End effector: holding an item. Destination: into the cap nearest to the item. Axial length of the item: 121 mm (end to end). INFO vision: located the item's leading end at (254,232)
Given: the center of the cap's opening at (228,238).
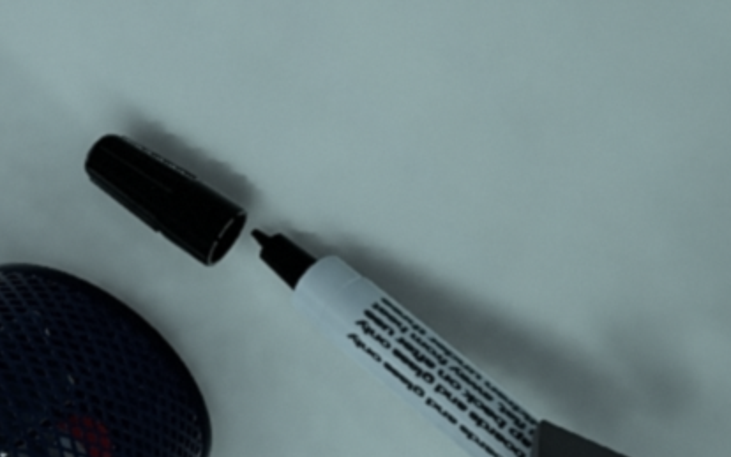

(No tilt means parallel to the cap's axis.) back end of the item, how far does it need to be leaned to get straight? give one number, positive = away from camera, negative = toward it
+17.2°
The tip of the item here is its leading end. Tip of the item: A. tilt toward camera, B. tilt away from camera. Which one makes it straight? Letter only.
A
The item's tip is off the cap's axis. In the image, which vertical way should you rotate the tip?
Down
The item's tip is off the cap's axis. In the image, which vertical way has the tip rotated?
Up
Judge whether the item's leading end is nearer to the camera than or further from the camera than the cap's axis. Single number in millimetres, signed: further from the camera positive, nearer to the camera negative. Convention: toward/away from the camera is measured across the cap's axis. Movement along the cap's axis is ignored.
5
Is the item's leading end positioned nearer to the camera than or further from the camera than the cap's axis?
Further
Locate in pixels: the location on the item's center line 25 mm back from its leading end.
(332,295)
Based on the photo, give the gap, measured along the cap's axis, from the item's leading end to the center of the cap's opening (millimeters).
3
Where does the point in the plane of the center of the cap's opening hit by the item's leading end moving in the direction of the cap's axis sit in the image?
(243,225)
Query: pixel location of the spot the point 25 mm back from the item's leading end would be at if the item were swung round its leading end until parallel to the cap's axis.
(344,292)
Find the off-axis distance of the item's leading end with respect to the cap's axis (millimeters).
7
